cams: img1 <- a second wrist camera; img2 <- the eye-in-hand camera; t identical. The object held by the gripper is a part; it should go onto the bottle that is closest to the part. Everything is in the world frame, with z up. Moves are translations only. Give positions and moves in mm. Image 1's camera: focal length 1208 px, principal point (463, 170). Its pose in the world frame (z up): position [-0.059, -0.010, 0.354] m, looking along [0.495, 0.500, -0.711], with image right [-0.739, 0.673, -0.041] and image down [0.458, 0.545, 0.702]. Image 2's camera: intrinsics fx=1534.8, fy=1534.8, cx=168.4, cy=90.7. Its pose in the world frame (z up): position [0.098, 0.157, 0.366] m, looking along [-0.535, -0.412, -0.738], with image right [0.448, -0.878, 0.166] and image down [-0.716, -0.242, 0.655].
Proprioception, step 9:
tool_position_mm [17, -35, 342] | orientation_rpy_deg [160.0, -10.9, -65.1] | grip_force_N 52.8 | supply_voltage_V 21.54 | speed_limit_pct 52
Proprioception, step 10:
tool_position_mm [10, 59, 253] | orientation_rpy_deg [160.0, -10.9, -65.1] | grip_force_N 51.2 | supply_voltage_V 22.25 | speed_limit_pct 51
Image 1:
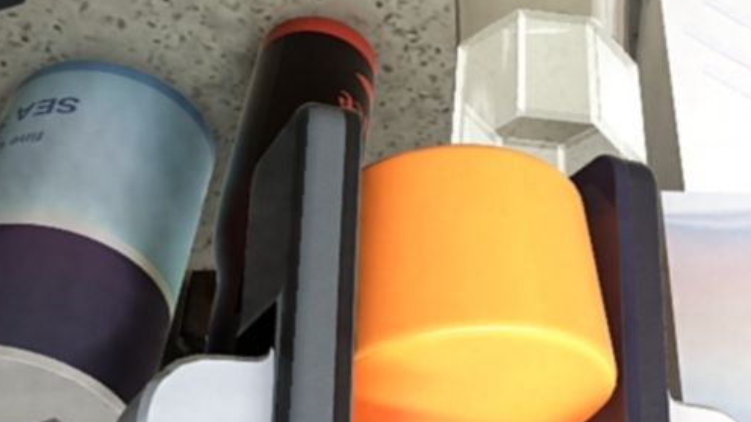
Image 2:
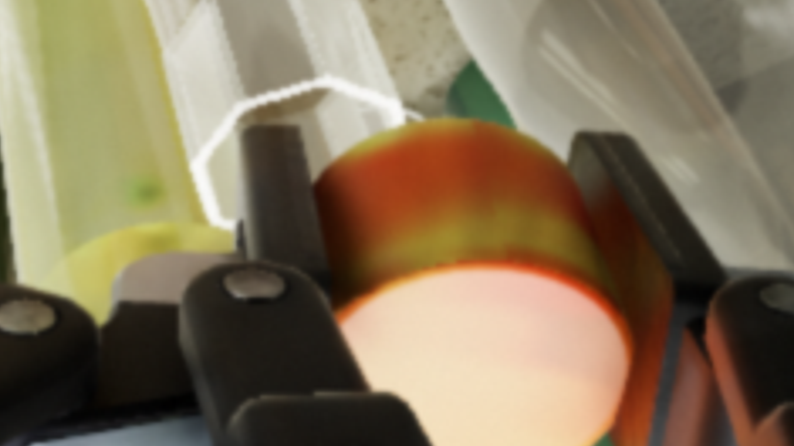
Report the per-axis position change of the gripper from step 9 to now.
[-7, 94, -89]
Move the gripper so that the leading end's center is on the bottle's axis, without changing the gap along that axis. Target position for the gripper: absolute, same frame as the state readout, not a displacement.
[5, 70, 253]
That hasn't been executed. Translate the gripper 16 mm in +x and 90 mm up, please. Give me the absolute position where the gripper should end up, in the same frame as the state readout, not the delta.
[26, 59, 343]
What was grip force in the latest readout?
51.2 N
